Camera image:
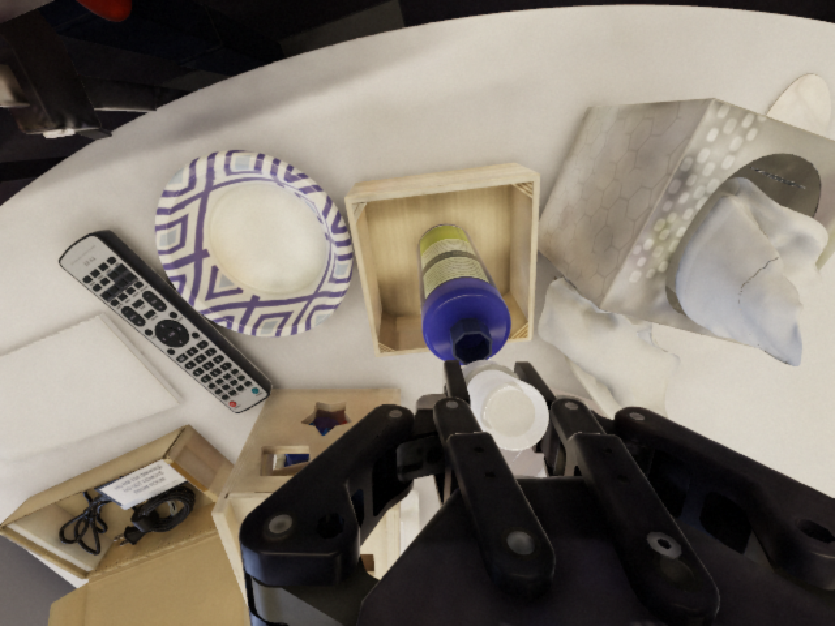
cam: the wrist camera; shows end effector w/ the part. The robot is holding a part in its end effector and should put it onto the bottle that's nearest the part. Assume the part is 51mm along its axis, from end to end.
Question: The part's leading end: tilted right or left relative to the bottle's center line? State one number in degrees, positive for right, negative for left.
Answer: -8
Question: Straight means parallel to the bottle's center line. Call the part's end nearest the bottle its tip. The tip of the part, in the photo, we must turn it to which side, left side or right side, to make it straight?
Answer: right
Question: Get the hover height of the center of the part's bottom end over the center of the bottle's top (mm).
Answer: 31.1 mm
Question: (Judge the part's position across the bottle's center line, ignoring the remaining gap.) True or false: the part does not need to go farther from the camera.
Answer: True
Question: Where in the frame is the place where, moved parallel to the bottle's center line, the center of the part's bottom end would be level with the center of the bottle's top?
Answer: x=473, y=351
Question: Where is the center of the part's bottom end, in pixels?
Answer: x=484, y=390
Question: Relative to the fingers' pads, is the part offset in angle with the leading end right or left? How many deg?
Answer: 0 deg
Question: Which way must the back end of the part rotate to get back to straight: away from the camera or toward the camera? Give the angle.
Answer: Away from the camera, 30°
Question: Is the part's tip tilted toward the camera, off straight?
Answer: No.
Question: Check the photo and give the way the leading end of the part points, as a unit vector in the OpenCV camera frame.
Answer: [-0.01, 0.05, 1.00]
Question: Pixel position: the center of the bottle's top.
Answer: x=472, y=348
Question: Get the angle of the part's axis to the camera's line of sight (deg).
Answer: 14 deg
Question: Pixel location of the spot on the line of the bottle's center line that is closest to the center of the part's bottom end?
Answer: x=483, y=387
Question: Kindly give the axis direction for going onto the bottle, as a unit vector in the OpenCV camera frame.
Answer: [-0.03, -0.47, 0.88]
